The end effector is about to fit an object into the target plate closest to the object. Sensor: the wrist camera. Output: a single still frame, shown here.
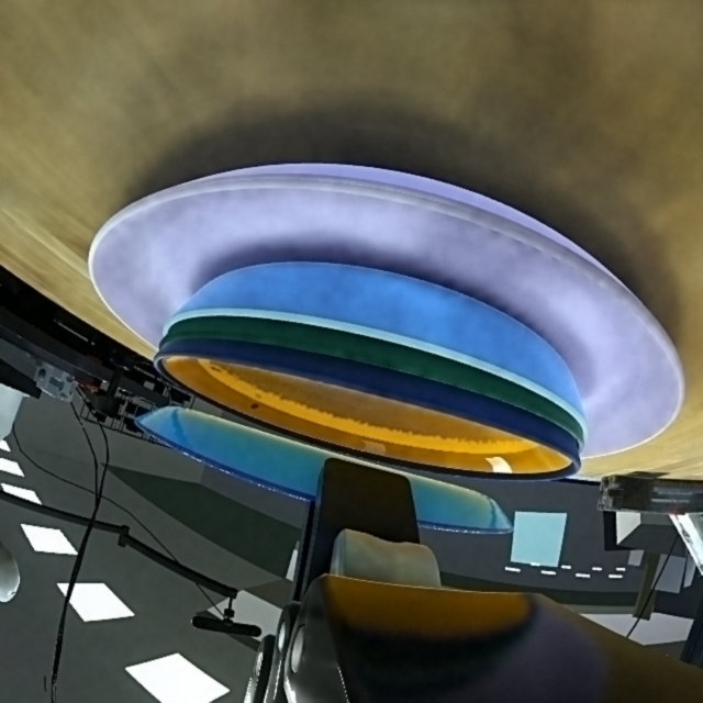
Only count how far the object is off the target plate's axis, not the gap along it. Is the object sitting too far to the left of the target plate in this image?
Yes
